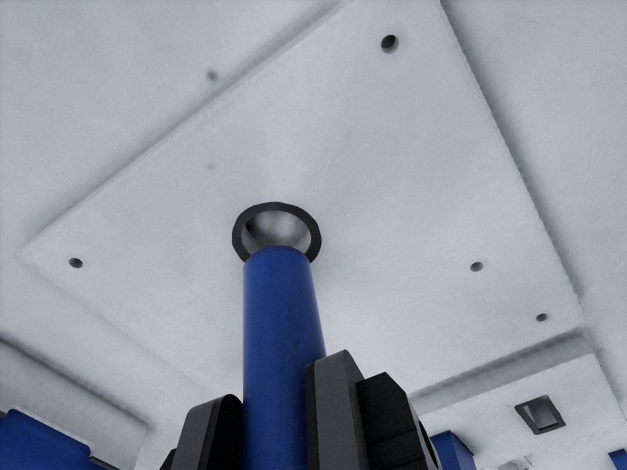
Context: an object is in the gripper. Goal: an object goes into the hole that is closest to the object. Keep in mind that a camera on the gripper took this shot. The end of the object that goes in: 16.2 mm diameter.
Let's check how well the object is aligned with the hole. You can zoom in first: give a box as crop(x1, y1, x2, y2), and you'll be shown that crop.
crop(70, 110, 430, 470)
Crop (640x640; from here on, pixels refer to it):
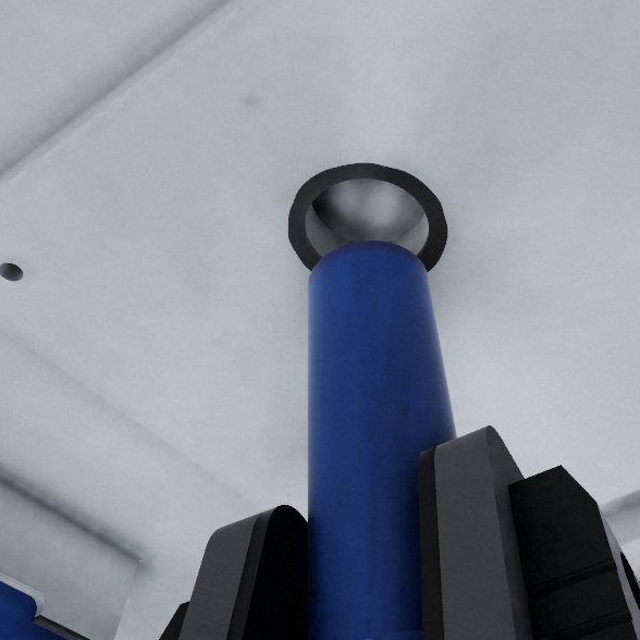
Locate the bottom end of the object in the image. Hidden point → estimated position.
(368, 284)
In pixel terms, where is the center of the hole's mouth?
(366, 230)
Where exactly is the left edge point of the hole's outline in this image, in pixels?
(303, 225)
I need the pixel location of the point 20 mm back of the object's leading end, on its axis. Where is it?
(379, 403)
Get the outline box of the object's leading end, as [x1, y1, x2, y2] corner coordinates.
[307, 238, 427, 326]
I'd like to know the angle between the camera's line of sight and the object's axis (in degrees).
43
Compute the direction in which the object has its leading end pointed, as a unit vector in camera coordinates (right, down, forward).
[-0.13, -0.62, 0.78]
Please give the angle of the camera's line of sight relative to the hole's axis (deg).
37
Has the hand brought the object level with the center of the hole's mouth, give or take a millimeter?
no
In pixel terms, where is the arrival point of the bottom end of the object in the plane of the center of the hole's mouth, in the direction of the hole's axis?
(370, 254)
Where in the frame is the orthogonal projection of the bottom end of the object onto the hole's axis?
(364, 260)
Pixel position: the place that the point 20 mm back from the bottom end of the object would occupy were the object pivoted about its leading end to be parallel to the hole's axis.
(359, 399)
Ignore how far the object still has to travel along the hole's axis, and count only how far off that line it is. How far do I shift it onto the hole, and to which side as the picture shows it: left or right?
0.8 mm to the left
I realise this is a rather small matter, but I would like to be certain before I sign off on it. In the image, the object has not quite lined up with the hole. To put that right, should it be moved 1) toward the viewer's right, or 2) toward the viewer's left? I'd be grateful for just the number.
2
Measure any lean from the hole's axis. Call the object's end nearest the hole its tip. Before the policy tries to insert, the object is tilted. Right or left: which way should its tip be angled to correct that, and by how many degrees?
Right, 7 degrees
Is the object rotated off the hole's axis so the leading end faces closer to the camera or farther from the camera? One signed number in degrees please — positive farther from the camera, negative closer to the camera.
-1
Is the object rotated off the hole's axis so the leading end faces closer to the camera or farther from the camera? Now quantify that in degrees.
1° closer
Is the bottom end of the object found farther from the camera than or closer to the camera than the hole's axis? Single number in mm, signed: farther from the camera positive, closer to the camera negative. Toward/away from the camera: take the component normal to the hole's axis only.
4.1
